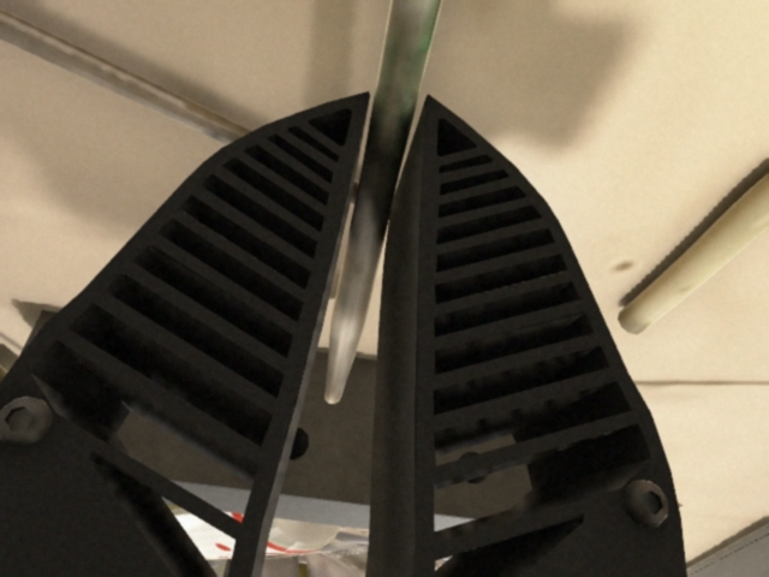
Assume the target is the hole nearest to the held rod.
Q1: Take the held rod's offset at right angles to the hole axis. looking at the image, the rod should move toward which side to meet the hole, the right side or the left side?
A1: the left side

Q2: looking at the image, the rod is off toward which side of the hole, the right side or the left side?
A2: the right side

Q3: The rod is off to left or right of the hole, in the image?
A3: Right

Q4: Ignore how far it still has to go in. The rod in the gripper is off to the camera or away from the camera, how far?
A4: Away from the camera, 3.4 mm.
